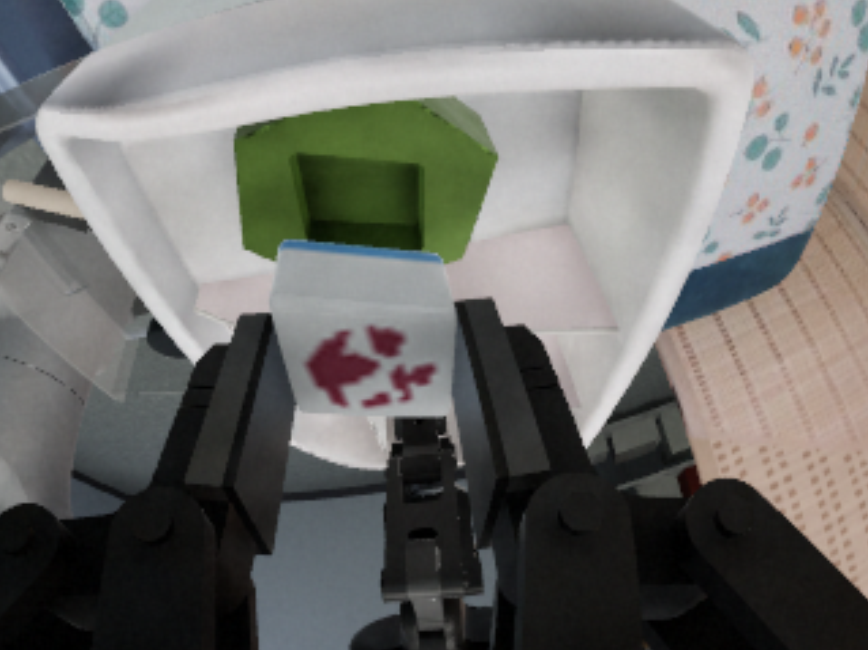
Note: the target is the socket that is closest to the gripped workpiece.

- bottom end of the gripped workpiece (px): [367, 301]
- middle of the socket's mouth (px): [362, 207]
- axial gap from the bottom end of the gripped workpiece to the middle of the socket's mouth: 32.3 mm
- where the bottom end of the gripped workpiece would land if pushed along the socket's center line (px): [361, 198]

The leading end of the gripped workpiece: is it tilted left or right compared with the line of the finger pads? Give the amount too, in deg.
1.7° left

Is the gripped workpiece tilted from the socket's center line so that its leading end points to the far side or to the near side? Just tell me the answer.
far side

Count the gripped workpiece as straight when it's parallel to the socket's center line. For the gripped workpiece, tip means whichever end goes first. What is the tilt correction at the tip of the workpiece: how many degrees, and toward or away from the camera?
12.1° toward the camera

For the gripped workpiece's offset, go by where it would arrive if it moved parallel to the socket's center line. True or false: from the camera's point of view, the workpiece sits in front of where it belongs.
True

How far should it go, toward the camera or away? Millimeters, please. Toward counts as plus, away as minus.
-3.2 mm
